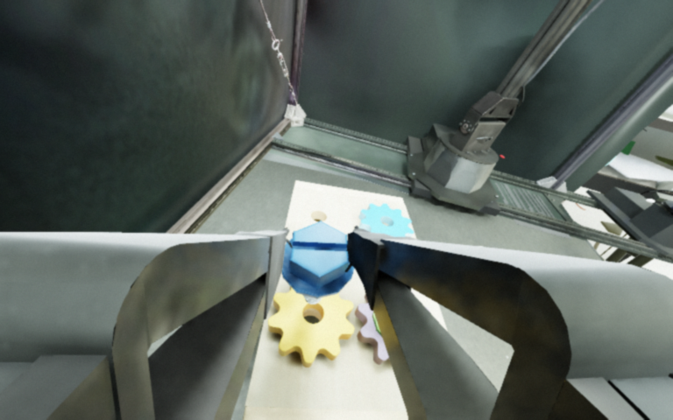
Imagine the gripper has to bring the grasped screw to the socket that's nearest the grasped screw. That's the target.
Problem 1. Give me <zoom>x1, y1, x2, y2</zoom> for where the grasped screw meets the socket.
<zoom>240, 230, 360, 350</zoom>
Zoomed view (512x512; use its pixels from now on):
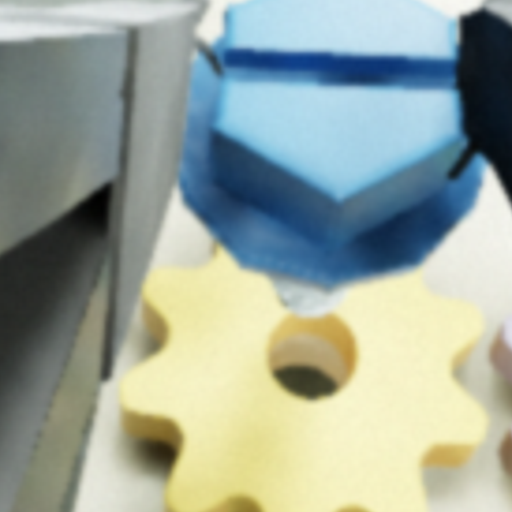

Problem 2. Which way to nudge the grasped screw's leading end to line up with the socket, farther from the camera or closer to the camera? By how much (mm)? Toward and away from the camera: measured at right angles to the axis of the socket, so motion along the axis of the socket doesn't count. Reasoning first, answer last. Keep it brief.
Bottom at (312, 280), socket at (312, 352)
Gap along the axis ≈ 13.0 mm
Pushed straight in, it lands at (300, 322)
Its miss has a component of 24.4 px farther from the camera
Scale that way ≈ 6.65 px/mm
Offset = 24.4 / 6.65 = 3.7 mm
So: 3.7 mm closer

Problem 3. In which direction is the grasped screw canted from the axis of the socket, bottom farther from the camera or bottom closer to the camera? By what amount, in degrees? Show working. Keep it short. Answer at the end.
If it were straight, the grasped screw would be seen about 28° from end-on
It's seen about 19° from end-on
Its tail end leans 28 - 19 = 9° closer to the camera, so its bottom points farther from the camera
So: 9° farther

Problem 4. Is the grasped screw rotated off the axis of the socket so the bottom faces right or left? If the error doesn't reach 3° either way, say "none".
none

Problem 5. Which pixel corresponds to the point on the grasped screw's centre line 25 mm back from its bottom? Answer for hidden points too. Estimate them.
(324, 209)

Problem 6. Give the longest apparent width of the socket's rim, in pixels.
92

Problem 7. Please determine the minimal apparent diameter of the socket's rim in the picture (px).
89

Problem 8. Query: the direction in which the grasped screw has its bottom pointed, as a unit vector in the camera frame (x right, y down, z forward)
[-0.13, 0.63, 0.77]

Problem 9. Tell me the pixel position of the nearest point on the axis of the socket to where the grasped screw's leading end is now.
(325, 310)

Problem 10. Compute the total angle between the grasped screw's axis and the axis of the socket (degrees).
9
